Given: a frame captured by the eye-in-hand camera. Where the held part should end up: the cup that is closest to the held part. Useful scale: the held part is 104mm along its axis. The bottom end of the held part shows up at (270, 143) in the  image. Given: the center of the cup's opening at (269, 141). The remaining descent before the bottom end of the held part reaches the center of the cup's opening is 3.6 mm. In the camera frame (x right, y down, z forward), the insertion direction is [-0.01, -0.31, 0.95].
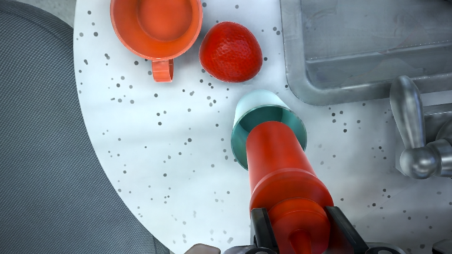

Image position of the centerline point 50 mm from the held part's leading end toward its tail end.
(283, 185)
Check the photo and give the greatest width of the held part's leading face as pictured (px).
50 px
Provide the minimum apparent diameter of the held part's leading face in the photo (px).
45 px
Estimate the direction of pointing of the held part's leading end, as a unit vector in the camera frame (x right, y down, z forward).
[-0.02, -0.39, 0.92]
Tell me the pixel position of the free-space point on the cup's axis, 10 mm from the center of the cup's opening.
(270, 147)
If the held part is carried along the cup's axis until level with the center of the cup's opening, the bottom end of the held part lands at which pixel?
(270, 141)
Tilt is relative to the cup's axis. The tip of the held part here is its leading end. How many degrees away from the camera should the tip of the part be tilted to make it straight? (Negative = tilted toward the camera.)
5°
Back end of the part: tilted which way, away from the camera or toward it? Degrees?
Away from the camera, 5°
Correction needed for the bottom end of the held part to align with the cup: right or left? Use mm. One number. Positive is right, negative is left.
-1
